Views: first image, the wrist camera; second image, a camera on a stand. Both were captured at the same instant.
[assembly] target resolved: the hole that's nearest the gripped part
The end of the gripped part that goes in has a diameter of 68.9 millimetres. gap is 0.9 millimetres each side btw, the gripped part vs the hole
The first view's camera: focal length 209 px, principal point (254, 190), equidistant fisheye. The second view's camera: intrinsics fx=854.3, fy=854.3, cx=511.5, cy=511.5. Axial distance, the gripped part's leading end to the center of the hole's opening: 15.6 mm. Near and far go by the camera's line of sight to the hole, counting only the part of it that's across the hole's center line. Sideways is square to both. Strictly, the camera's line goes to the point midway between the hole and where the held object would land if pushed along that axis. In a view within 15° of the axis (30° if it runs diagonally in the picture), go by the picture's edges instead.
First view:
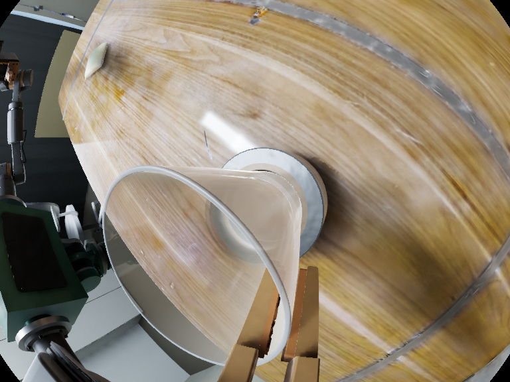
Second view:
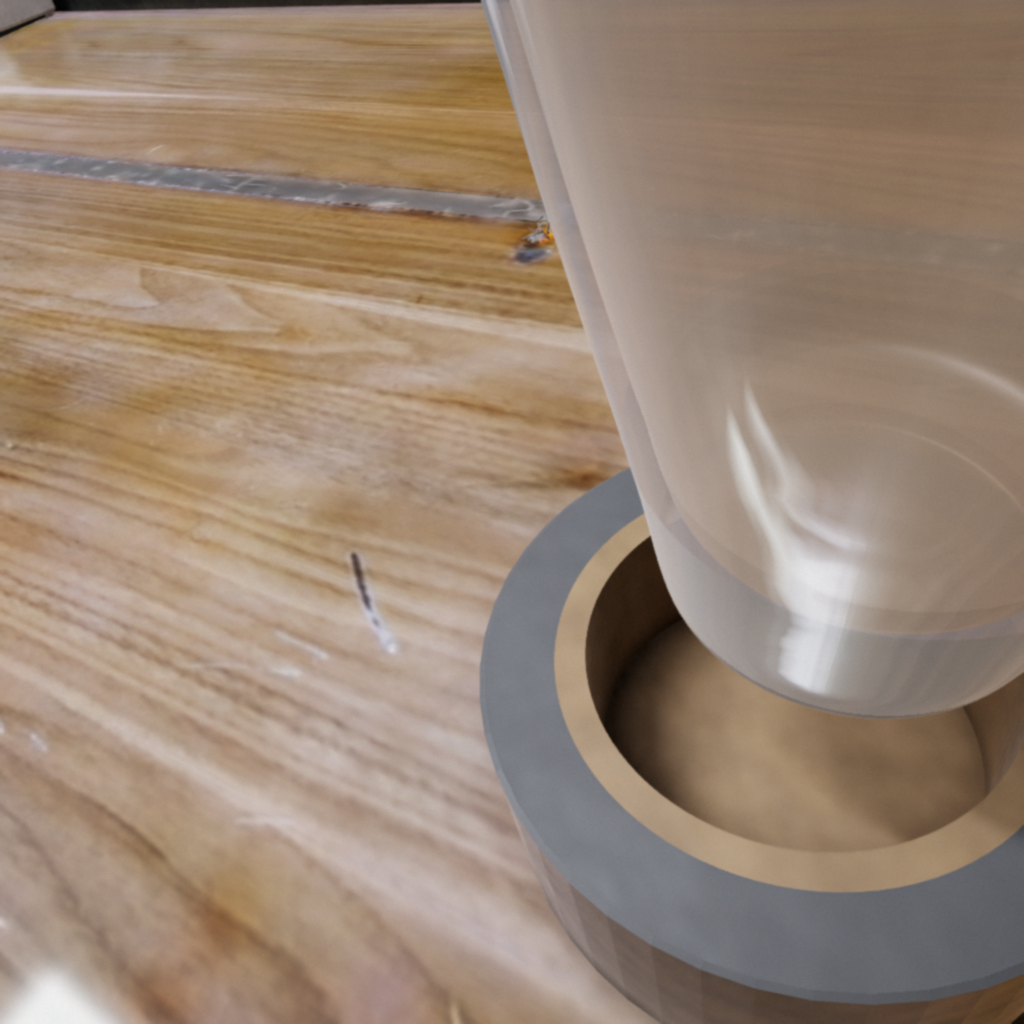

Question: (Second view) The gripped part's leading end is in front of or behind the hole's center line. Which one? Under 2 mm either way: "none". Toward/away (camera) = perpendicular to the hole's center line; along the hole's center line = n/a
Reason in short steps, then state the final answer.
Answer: The second view: leading end at (846, 551), hole at (793, 644)
The first view: leading end at (264, 208), hole at (261, 210)
Let g be the gap along the axis, d the offset away from the second view's camera, and s the offset to the right in the second view
s ≈ 6.2 mm
In the second view it looks 16.0 mm out along the axis: 0.58 g + 0.81 d - 0.03 s = 16.0
In the first view it looks -3.1 mm out along the axis: 0.42 g - 0.76 d - 0.5 s = -3.1
Solving: g = 15.8 mm, d = 8.7 mm
Answer: Behind
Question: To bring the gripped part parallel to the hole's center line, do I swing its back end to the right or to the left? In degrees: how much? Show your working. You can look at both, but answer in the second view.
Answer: Leading end at (846, 551)
50 mm back along its center line: (916, 299)
If it were straight, that would be at (891, 275)
The difference has a component of 27.0 px to the right
At about 9.28 px/mm, that's 27.0 / 9.28 = 2.9 mm
Its back end leans asin(2.9 / 50) = 3° that way, so its leading end points to the left
Answer: Left, 3°
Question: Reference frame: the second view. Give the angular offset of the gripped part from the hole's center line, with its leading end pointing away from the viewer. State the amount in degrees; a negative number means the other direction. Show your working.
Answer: Leading end at (846, 551)
50 mm back along its center line: (916, 299)
If it were straight, that would be at (891, 275)
The difference has a component of 21.1 px toward the viewer
At about 4.69 px/mm, that's 21.1 / 4.69 = 4.5 mm
Its back end leans asin(4.5 / 50) = 5° that way, so its leading end points away from the viewer
Answer: +5
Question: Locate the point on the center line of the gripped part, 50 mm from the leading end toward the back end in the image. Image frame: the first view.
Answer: (235, 234)
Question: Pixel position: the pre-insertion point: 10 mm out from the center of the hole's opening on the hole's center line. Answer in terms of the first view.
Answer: (256, 212)
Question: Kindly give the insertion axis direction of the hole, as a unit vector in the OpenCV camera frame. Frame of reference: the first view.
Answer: [0.40, -0.12, 0.91]
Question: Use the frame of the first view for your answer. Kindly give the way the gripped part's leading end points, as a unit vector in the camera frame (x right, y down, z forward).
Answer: [0.38, -0.22, 0.90]
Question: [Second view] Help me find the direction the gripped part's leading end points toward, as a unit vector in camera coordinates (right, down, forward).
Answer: [0.14, 0.62, 0.77]
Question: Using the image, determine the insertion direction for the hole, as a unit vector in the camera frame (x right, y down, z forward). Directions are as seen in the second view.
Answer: [0.17, 0.69, 0.70]
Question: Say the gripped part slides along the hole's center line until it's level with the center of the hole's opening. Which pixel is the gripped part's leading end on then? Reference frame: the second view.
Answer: (837, 610)
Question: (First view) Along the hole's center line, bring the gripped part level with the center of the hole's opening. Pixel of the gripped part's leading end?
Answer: (271, 205)
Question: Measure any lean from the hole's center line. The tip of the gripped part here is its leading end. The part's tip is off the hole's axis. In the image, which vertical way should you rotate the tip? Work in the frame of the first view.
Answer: Down
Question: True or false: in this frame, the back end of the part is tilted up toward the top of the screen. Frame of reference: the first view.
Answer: False
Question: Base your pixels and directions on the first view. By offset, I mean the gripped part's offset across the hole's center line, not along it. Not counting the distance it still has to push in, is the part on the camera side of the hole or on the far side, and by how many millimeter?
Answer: On the camera side, 10.7 mm.
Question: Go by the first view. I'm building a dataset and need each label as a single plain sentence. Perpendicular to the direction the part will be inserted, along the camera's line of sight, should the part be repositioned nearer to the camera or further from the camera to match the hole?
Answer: It should be repositioned further from the camera.
